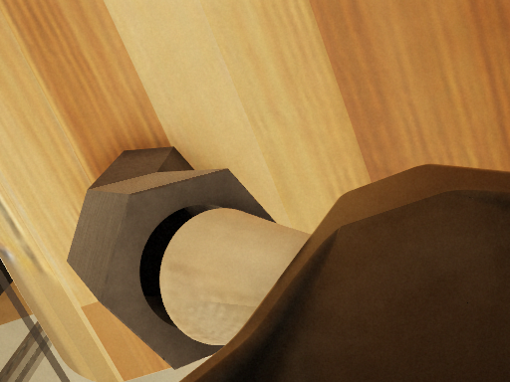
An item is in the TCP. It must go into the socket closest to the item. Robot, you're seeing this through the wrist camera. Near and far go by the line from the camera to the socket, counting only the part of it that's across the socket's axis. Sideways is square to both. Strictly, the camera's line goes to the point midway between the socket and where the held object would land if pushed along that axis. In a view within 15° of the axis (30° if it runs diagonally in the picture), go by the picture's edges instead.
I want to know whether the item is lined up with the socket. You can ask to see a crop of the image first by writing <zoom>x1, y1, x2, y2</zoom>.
<zoom>60, 112, 330, 382</zoom>
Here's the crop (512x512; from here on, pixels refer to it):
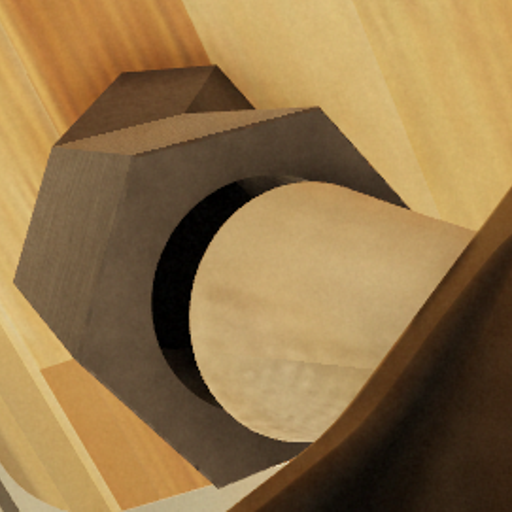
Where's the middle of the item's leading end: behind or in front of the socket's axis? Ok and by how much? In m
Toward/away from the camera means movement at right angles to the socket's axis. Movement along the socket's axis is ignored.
0.000 m
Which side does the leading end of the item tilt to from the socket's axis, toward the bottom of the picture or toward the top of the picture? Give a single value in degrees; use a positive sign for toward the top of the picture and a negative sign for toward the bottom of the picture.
-6
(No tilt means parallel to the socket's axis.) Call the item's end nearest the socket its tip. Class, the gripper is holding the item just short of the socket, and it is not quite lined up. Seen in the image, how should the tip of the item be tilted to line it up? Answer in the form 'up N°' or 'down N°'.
up 6°
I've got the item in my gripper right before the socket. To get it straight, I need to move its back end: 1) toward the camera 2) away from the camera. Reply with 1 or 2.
1
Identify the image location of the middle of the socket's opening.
[271, 295]
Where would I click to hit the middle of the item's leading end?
[308, 309]
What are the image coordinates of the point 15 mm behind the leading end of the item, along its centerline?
[388, 323]
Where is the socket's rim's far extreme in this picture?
[370, 337]
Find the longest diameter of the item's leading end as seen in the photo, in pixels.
258 px
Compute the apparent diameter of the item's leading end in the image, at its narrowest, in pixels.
227 px
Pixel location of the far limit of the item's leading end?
[408, 353]
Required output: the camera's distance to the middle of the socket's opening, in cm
11.0 cm
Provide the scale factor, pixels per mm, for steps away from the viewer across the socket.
8.9
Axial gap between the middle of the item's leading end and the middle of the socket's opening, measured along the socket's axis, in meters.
0.010 m
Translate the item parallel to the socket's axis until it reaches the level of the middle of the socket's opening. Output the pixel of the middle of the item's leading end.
[274, 295]
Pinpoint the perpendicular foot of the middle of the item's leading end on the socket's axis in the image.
[305, 309]
